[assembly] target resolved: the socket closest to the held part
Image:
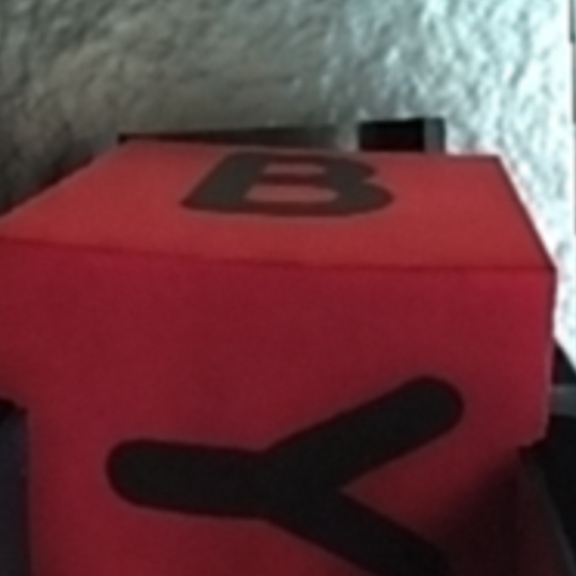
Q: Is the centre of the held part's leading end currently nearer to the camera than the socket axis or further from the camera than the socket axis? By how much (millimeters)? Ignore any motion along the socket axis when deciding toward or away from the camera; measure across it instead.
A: 1 mm further
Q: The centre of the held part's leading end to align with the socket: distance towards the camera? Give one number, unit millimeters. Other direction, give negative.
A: 1
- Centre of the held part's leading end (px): [309, 322]
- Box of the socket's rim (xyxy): [90, 115, 458, 449]
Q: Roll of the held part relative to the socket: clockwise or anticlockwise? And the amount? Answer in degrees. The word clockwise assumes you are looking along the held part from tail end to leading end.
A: 5 deg clockwise
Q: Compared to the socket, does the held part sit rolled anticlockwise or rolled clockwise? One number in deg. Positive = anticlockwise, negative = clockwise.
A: -5
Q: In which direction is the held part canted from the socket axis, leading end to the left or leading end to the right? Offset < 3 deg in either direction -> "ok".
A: Right
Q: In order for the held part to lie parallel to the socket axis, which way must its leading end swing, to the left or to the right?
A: Left
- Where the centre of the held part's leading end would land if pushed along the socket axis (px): [307, 299]
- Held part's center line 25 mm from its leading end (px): [289, 397]
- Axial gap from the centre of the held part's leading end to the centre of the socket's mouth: 9 mm
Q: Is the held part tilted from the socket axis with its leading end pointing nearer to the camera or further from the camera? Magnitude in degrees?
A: 0 deg
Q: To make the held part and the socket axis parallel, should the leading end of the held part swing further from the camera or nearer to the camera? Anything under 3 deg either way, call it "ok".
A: ok
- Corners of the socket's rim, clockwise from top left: [90, 134], [445, 115], [458, 428], [128, 449]
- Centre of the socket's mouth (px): [279, 294]
